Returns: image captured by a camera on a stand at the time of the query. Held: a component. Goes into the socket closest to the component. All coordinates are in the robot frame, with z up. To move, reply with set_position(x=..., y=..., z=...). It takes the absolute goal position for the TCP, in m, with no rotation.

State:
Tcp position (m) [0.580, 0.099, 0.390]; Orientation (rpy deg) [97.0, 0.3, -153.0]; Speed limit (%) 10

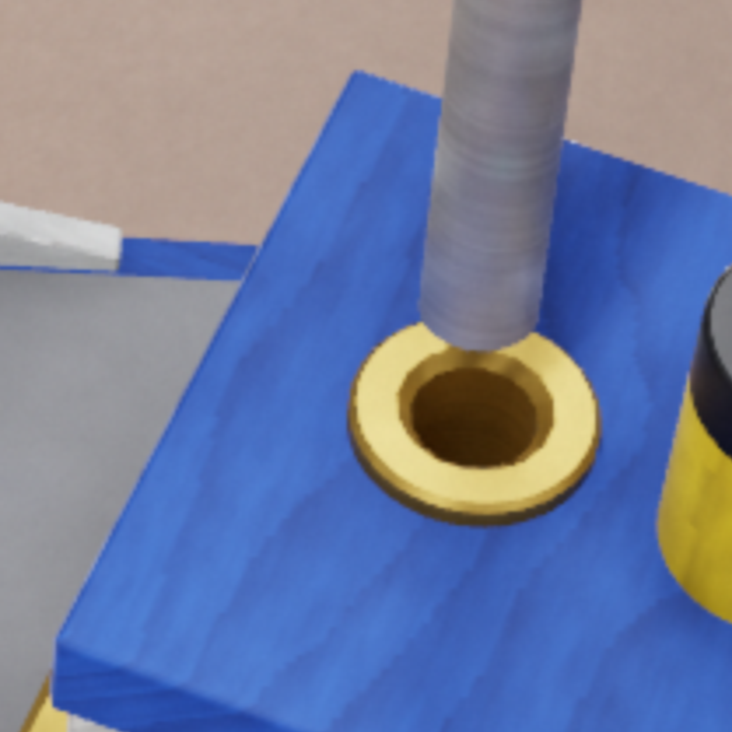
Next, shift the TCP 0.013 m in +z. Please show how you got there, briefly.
Now at [0.580, 0.099, 0.390]
Move by [0.000, 0.000, 0.013]
x: 0.580 + 0.000 = 0.580
y: 0.099 + 0.000 = 0.099
z: 0.390 + 0.013 = 0.403
So: set_position(x=0.580, y=0.099, z=0.403)
